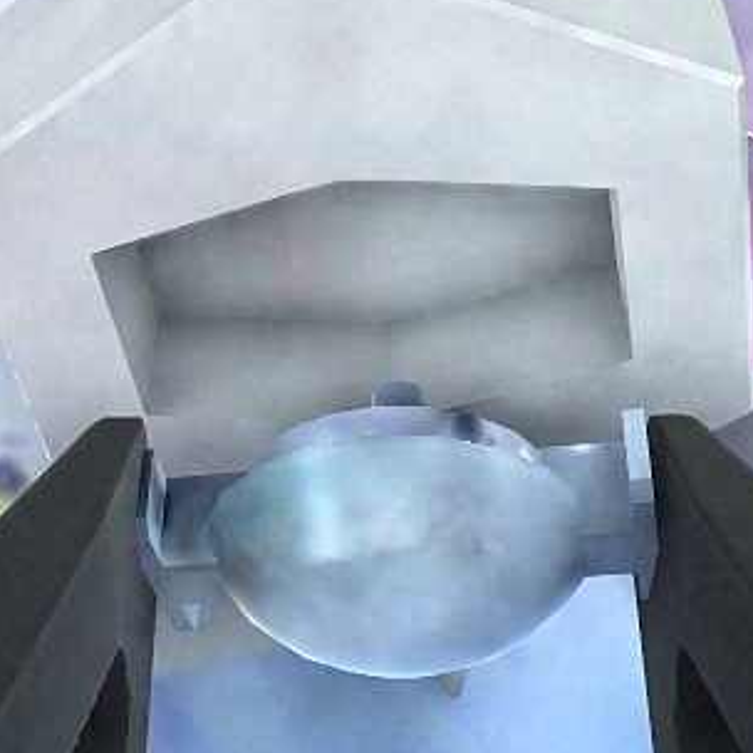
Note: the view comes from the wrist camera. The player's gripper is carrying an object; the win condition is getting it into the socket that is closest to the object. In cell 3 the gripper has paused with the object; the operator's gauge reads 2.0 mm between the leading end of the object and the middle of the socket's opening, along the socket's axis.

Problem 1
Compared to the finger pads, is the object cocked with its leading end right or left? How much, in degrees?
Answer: Right, 1°

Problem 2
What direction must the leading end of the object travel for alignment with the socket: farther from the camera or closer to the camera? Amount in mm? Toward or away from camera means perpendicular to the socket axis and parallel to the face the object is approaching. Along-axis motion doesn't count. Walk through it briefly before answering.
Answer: Leading end at (398, 395), socket at (368, 308)
Gap along the axis ≈ 2.0 mm
Pushed straight in, it lands at (398, 373)
Its miss has a component of 66.4 px farther from the camera
Scale that way ≈ 10.53 px/mm
Offset = 66.4 / 10.53 = 6.3 mm
So: Closer, 6.3 mm

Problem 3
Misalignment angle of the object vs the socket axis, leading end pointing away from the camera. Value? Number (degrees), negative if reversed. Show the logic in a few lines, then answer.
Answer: If it were straight, the object would be seen about 47° from end-on
It's seen about 56° from end-on
Its tail end leans 56 - 47 = 9° farther from the camera, so its leading end points closer to the camera
So: -9

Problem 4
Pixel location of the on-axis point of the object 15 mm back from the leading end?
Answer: (400, 599)

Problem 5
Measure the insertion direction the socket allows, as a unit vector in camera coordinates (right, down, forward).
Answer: [0.00, -0.62, 0.79]

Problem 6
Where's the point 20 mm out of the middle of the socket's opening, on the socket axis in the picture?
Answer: (370, 551)

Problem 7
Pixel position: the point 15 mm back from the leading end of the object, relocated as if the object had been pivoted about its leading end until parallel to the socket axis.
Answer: (403, 577)

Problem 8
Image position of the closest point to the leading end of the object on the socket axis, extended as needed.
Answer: (368, 329)
